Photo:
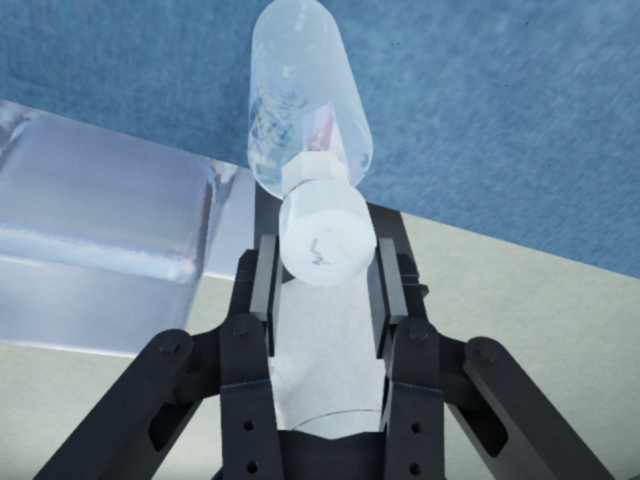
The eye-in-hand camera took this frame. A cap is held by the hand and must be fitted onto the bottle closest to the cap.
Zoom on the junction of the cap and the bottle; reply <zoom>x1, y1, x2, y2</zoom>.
<zoom>260, 130, 410, 280</zoom>
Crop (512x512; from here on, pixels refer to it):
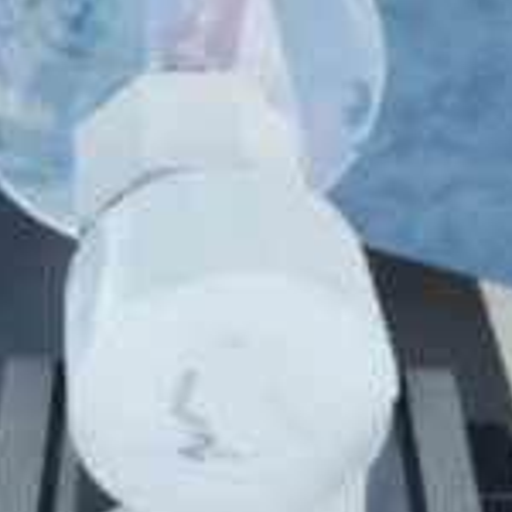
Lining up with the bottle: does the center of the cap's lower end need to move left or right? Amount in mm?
Left, 2 mm
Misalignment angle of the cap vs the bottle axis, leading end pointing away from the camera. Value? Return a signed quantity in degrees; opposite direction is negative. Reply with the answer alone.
7
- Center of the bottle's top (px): (197,259)
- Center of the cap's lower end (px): (216,291)
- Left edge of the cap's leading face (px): (67,311)
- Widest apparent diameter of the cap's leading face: 300 px
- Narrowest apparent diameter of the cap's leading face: 244 px
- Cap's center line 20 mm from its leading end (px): (233,407)
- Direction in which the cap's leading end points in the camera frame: [-0.08, -0.62, 0.78]
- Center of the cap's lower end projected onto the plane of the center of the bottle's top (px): (212,261)
